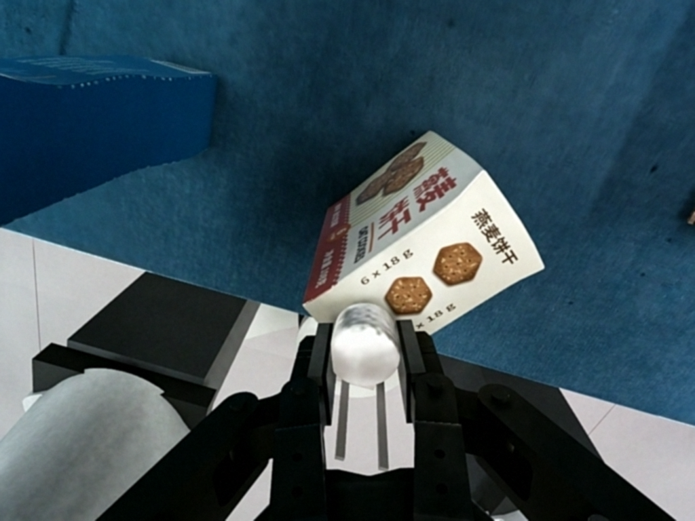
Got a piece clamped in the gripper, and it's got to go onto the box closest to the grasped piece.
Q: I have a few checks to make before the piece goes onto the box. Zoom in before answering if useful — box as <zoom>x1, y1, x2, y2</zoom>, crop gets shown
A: <zoom>230, 150, 510, 430</zoom>
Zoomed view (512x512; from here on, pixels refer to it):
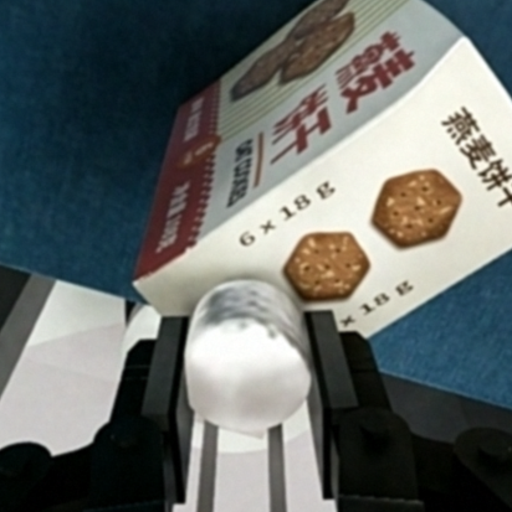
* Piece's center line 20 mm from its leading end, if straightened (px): (245, 379)
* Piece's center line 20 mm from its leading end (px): (244, 379)
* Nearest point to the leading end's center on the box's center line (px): (305, 299)
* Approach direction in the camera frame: [0.05, -0.43, 0.90]
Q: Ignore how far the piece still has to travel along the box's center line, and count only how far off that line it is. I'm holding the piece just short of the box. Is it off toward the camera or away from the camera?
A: It's off away from the camera.
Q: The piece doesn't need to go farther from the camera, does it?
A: No, it doesn't.
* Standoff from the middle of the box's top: 6.8 mm
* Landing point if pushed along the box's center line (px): (246, 307)
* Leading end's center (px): (246, 324)
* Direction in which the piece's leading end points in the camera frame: [0.06, -0.43, 0.90]
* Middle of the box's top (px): (303, 284)
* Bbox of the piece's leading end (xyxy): [193, 278, 300, 366]
